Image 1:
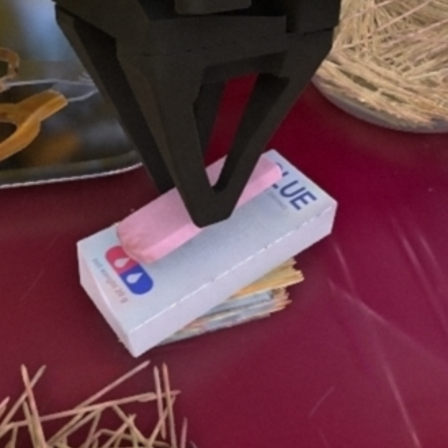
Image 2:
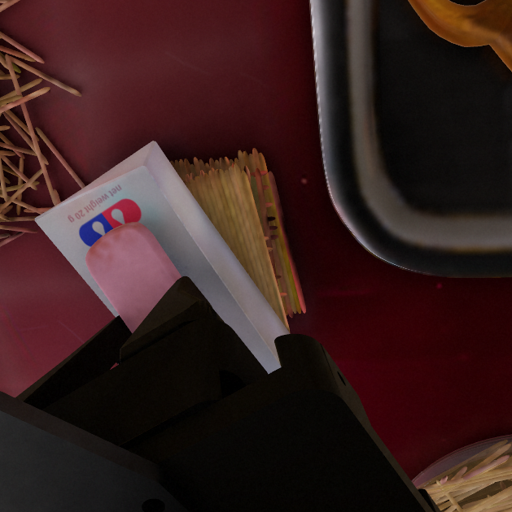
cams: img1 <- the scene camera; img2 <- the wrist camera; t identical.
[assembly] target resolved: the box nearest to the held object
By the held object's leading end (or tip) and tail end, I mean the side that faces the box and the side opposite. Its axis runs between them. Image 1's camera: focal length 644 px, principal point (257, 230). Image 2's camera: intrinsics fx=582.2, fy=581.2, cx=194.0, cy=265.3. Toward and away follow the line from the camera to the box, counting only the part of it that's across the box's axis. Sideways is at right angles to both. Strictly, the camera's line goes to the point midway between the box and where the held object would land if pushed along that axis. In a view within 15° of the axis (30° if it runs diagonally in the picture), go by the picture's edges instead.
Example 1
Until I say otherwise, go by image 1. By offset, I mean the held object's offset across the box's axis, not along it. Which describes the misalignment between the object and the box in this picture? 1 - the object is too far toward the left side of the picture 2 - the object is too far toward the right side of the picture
1
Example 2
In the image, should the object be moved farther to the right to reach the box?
Yes
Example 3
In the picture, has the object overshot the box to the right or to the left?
It has overshot to the left.
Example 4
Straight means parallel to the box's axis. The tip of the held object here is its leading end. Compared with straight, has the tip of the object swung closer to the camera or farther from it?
closer
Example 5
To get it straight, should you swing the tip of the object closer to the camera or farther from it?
farther
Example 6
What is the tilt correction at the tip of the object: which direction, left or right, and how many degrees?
Left, 13°
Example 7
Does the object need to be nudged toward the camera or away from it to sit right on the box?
Toward it
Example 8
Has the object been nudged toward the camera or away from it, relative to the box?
Away from it
